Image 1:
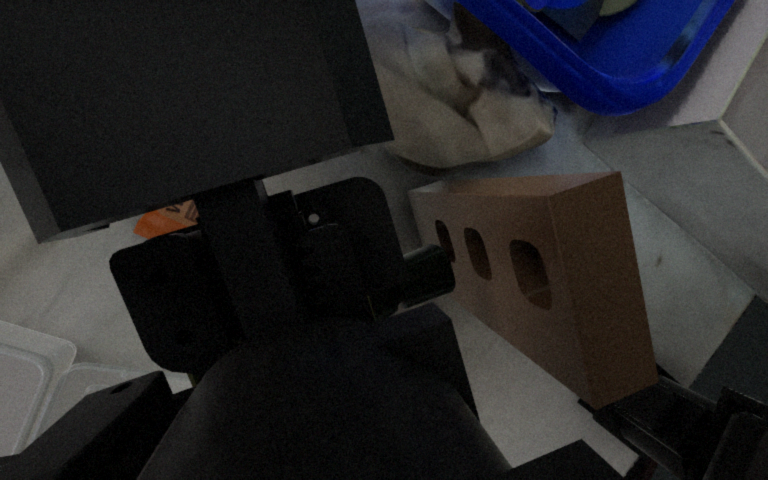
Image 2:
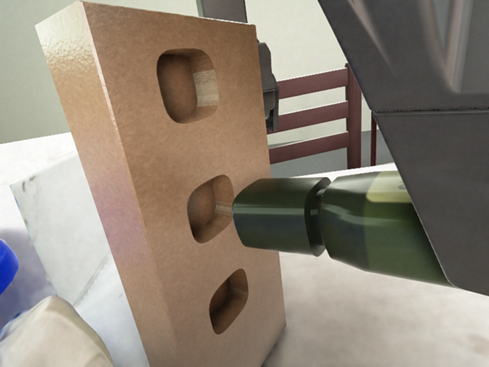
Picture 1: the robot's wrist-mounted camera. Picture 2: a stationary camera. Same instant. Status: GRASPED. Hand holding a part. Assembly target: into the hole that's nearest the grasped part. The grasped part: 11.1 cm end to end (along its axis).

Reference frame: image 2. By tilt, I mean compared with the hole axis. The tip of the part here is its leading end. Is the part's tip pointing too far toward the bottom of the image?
Yes
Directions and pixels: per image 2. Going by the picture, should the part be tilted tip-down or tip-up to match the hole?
tip-up
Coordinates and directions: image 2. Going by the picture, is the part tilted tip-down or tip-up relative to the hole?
tip-down
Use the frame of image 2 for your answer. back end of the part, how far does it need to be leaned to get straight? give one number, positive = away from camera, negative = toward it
+5°
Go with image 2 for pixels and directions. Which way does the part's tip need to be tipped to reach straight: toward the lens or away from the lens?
Toward the lens, by 5°.
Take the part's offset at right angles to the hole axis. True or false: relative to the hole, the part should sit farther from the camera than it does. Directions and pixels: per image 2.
True
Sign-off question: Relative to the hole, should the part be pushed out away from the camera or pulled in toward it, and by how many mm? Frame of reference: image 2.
Out away from the camera, 1 mm
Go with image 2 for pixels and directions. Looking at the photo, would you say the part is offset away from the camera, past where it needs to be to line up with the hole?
No
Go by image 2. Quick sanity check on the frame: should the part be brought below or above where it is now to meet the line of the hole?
Below
